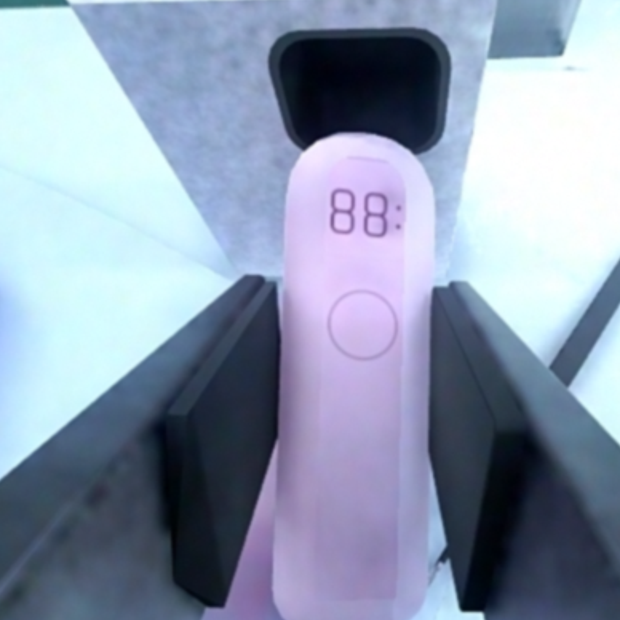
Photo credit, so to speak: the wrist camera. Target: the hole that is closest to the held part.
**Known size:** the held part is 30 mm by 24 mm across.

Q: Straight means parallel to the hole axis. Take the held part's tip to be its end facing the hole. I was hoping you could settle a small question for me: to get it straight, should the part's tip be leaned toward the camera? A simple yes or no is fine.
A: No
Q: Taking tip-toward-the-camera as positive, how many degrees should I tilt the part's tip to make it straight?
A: -12 degrees
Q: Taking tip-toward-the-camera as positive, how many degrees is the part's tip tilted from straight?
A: 12 degrees
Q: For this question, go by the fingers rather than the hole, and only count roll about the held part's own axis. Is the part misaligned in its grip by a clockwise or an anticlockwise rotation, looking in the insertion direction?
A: Clockwise
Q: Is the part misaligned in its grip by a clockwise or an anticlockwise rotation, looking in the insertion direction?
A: Clockwise
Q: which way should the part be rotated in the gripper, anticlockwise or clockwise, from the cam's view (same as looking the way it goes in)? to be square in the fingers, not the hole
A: anticlockwise
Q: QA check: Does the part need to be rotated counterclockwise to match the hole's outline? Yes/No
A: Yes
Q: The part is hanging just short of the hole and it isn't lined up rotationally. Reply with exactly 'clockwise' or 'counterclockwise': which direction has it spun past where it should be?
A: clockwise
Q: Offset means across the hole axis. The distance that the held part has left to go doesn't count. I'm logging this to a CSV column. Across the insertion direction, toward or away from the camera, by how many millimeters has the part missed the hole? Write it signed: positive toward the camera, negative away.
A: -7.7
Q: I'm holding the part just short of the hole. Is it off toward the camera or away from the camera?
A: It's off away from the camera.
